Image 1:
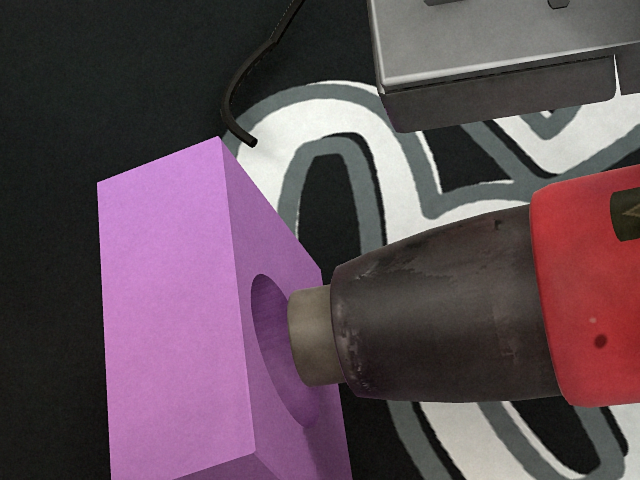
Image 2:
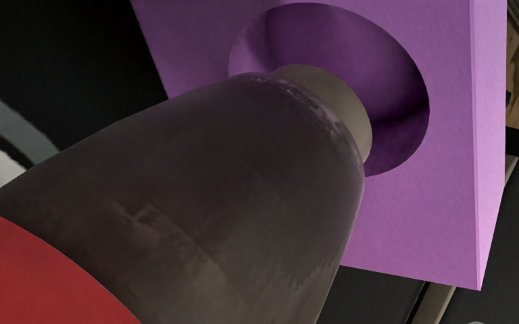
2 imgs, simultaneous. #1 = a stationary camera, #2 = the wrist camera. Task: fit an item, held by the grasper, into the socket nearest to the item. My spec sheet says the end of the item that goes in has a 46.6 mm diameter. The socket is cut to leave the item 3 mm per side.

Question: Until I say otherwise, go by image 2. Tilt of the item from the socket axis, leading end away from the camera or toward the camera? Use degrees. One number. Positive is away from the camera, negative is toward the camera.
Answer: 1

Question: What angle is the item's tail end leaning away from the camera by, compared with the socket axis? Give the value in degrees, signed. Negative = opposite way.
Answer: -1

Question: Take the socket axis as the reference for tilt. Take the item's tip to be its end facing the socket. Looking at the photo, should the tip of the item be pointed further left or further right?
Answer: It should be pointed further left.

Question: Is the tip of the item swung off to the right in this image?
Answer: Yes.

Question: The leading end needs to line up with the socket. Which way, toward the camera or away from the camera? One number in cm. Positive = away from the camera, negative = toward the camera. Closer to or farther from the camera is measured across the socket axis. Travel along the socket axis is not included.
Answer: -0.3

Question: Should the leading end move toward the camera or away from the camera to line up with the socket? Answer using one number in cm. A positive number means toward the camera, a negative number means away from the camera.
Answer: 0.3

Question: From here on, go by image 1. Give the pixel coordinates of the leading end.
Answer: [300, 339]

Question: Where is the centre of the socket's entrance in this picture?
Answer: [286, 350]

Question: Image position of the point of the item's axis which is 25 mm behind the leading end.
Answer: [375, 327]

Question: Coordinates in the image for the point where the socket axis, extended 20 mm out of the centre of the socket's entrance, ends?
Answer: [342, 331]

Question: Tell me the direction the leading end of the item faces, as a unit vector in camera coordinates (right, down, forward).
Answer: [-0.96, 0.17, 0.21]

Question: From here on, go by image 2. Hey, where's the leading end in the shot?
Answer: [314, 120]

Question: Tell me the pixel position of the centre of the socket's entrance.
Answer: [323, 98]

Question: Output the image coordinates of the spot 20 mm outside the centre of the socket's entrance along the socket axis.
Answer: [293, 149]

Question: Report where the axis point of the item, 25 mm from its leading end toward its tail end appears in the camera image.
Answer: [259, 176]

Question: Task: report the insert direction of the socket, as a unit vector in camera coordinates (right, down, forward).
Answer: [0.41, -0.64, 0.65]

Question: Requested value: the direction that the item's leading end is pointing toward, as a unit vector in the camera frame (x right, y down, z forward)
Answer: [0.54, -0.54, 0.65]

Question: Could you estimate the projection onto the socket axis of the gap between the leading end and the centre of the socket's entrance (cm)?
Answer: 0.5 cm

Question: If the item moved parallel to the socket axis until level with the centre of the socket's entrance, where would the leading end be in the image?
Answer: [321, 108]

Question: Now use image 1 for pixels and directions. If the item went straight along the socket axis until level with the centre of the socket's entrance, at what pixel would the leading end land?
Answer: [286, 344]

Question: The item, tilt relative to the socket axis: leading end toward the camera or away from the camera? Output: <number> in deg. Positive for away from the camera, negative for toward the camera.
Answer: -2

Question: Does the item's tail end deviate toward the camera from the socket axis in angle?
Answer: No
